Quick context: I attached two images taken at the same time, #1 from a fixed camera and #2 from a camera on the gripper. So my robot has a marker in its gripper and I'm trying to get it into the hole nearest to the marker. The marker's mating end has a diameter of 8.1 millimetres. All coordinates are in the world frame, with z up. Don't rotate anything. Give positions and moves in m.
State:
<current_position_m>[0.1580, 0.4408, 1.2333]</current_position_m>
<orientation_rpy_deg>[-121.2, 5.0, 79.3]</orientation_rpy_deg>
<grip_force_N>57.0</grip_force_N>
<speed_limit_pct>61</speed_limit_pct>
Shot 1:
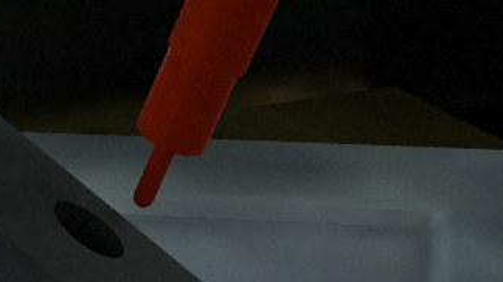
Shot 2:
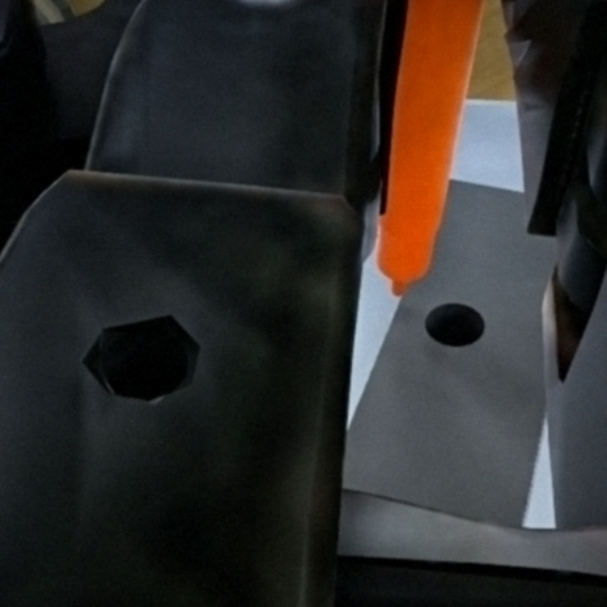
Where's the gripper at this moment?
[0.1580, 0.4408, 1.2333]
